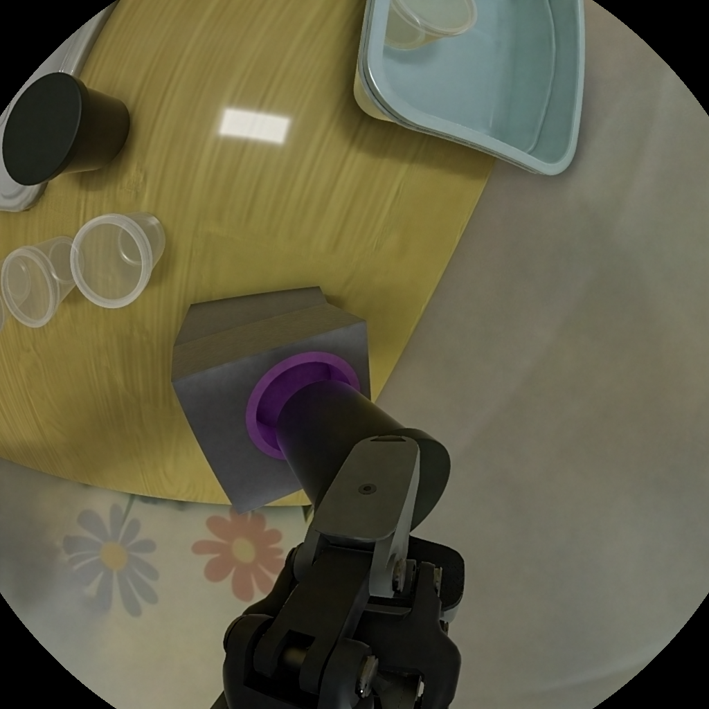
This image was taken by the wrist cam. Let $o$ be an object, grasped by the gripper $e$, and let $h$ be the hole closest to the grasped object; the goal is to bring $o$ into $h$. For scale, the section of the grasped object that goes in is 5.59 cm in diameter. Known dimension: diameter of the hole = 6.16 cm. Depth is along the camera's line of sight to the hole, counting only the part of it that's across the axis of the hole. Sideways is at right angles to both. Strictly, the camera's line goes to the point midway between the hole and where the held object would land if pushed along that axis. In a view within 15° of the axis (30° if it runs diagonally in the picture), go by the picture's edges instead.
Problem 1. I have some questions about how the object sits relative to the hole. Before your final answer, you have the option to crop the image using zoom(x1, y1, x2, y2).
zoom(230, 340, 420, 530)
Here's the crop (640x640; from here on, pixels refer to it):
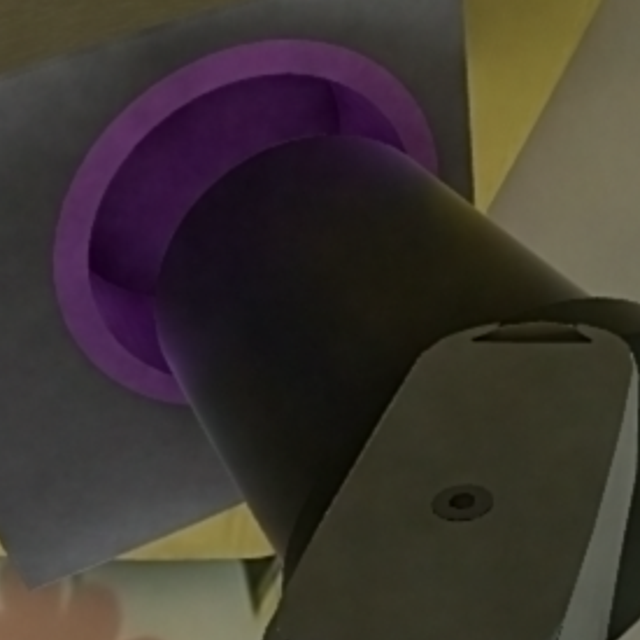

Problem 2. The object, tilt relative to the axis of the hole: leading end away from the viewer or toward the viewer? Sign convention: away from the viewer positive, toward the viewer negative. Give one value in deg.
5

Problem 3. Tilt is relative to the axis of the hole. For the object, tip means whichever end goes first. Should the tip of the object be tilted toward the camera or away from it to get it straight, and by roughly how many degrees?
Toward the camera, 5°

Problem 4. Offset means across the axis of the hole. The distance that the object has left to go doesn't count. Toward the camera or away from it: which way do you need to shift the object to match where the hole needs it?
Toward
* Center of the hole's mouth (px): [259, 239]
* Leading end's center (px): [305, 279]
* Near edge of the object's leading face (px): [218, 171]
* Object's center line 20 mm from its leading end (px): [355, 337]
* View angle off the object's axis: 38°
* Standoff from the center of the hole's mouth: 6.7 mm
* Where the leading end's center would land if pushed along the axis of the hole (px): [288, 259]
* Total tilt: 5°
